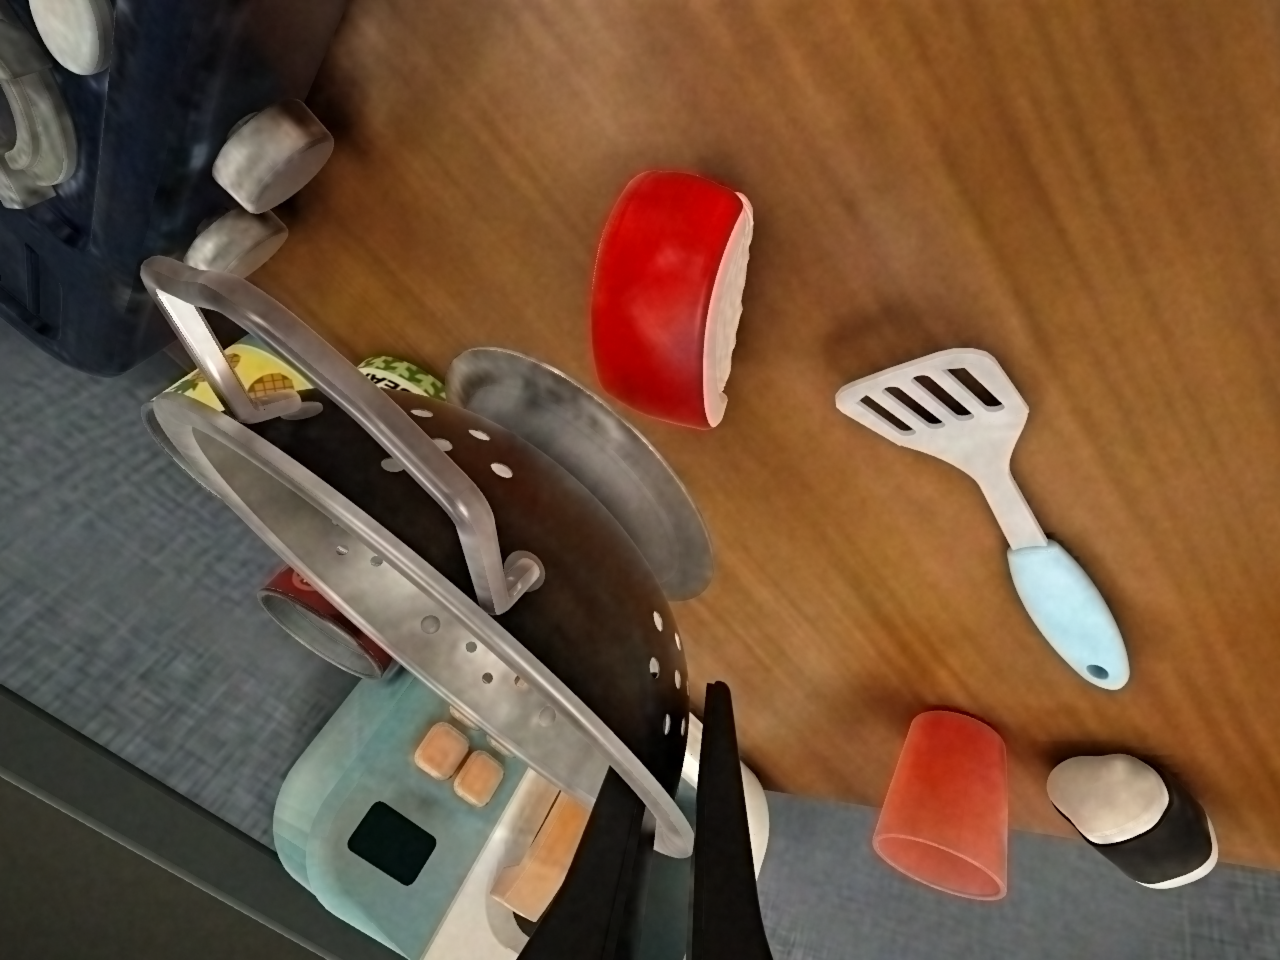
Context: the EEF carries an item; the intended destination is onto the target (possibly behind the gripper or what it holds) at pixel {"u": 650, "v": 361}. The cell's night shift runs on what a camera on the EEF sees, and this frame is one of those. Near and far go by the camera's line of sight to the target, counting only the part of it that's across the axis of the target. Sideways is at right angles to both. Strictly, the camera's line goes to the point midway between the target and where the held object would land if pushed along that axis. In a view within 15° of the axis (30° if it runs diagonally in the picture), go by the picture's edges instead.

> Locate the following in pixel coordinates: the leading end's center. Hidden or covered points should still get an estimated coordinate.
(573, 484)
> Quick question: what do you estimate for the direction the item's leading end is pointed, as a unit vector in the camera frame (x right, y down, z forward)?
[0.57, -0.68, 0.47]
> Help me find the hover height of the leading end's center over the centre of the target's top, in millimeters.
34.1 mm
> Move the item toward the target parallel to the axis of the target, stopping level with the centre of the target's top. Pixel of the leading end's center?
(651, 375)
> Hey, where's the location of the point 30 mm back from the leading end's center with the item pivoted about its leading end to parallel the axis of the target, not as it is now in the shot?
(480, 617)
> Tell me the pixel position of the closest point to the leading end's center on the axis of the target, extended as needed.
(570, 470)
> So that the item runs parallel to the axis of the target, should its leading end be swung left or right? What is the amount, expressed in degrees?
left, 6 degrees
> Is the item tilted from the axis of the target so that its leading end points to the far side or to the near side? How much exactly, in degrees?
near side, 9 degrees
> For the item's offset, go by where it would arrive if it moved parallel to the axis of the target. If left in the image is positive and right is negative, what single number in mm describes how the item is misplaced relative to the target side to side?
-2.0 mm
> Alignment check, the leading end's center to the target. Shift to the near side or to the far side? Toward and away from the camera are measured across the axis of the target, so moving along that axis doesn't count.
near side
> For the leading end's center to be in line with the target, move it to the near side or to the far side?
near side
